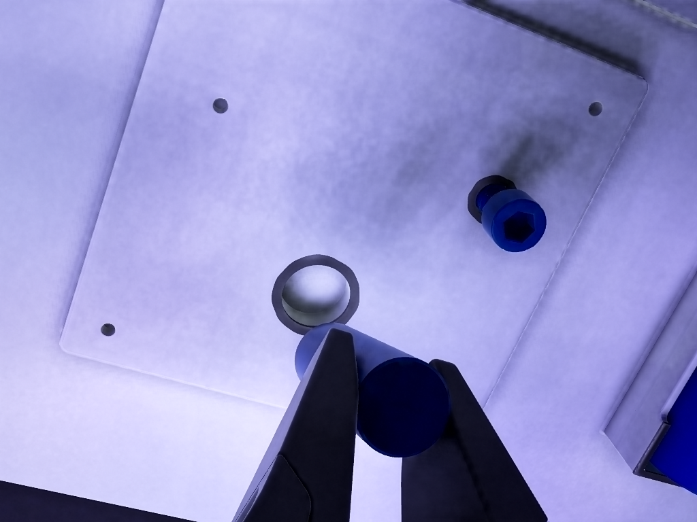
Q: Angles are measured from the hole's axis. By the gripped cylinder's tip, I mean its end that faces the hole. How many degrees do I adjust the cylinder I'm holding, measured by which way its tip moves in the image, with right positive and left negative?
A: 11°
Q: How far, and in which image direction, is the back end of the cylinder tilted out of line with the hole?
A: 11° to the right
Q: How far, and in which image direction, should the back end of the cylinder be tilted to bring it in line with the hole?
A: 11° to the left
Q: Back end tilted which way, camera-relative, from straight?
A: Toward the camera.
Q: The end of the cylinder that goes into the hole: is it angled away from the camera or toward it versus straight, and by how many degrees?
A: Away from the camera, 19°
